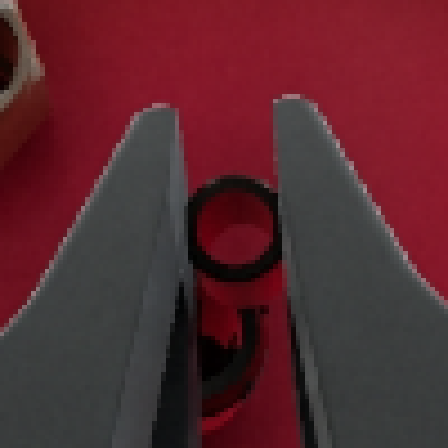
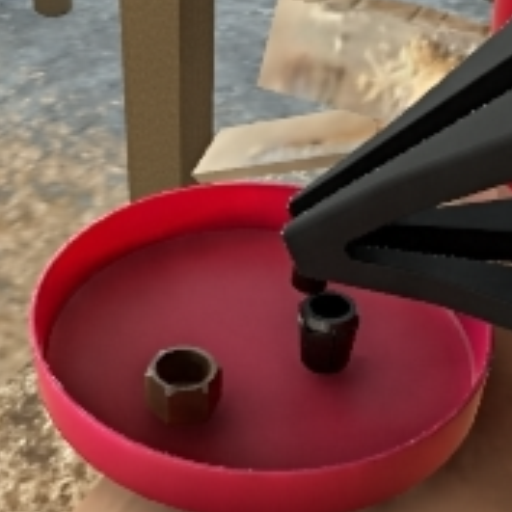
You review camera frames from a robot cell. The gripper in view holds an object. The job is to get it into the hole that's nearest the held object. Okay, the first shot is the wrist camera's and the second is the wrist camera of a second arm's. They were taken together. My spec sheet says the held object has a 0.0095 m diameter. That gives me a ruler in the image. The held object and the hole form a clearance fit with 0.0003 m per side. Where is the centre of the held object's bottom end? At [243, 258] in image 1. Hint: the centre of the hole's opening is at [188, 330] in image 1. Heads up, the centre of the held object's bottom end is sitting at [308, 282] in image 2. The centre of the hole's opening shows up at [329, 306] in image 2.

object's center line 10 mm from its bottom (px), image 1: [238, 238]
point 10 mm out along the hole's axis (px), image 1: [187, 300]
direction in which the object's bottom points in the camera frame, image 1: [0.00, 0.23, 0.97]
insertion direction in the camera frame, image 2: [0.00, 0.78, 0.62]
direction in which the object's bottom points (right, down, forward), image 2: [-0.13, 0.70, 0.70]
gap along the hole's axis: 2 mm
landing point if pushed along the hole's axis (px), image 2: [307, 290]
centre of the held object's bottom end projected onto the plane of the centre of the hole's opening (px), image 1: [242, 266]

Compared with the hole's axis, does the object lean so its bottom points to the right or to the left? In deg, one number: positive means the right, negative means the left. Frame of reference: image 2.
-8

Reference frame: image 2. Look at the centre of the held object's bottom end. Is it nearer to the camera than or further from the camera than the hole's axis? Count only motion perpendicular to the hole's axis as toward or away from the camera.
further

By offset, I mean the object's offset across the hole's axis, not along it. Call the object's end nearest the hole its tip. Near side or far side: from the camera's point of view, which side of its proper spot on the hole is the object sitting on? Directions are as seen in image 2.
Far side

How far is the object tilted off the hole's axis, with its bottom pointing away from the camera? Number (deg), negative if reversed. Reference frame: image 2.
5

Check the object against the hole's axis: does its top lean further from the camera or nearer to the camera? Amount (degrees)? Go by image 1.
9° nearer
